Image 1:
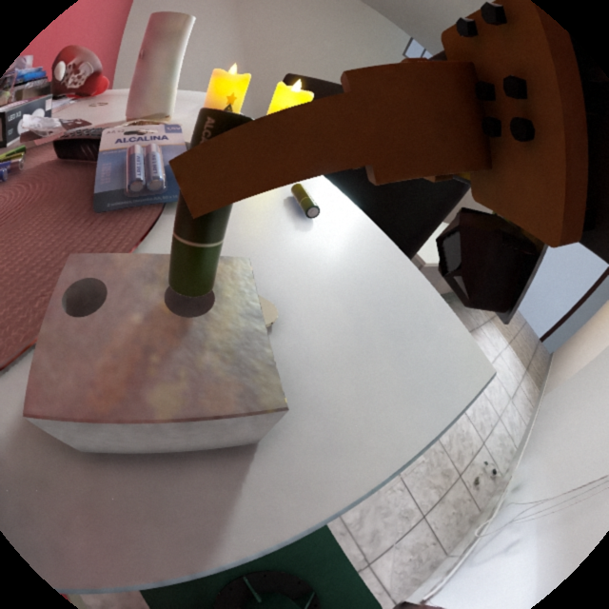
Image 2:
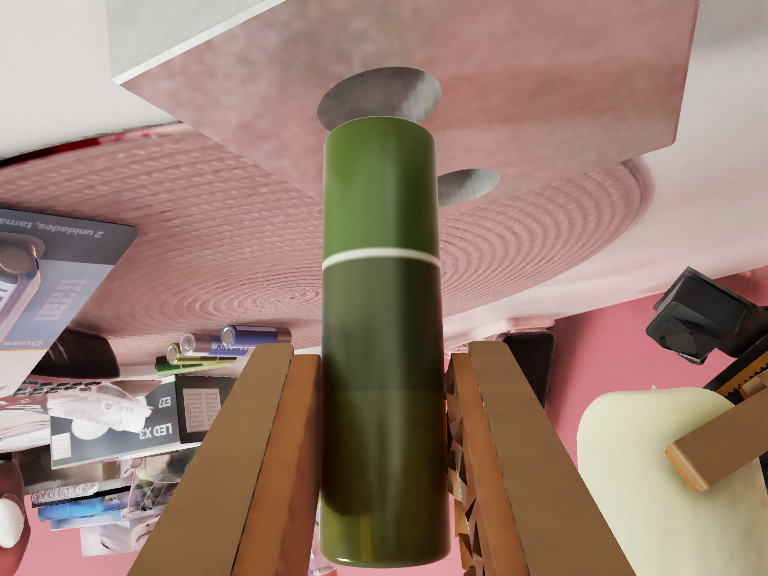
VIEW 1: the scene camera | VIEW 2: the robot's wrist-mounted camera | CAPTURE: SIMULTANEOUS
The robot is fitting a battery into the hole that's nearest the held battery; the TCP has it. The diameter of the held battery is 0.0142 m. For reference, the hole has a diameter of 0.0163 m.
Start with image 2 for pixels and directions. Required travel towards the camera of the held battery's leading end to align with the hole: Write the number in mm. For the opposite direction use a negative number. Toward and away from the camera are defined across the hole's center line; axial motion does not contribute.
0.0

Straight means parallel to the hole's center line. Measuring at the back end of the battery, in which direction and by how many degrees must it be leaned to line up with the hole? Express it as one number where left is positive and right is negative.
-9°

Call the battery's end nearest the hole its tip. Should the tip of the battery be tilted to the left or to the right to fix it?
The tip should be tilted to the left.

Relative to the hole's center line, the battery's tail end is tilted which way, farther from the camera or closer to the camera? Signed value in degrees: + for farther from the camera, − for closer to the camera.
-1

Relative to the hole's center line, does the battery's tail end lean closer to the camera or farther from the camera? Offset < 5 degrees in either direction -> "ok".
ok

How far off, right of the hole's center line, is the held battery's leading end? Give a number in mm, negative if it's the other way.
-0.7
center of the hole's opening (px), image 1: (189, 296)
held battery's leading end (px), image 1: (190, 287)
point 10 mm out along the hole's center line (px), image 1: (190, 273)
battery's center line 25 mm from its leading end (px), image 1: (203, 209)
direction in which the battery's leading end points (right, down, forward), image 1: [-0.35, 0.76, 0.55]
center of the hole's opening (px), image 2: (379, 106)
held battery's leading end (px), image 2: (379, 132)
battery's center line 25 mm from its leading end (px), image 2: (382, 325)
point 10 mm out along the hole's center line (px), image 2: (393, 176)
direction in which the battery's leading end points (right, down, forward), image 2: [-0.01, -0.97, 0.24]
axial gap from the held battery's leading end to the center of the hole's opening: 3.7 mm
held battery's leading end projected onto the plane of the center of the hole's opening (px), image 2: (374, 107)
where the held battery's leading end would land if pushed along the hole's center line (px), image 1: (190, 295)

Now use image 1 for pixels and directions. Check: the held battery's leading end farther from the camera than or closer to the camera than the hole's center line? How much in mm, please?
0.6 mm farther
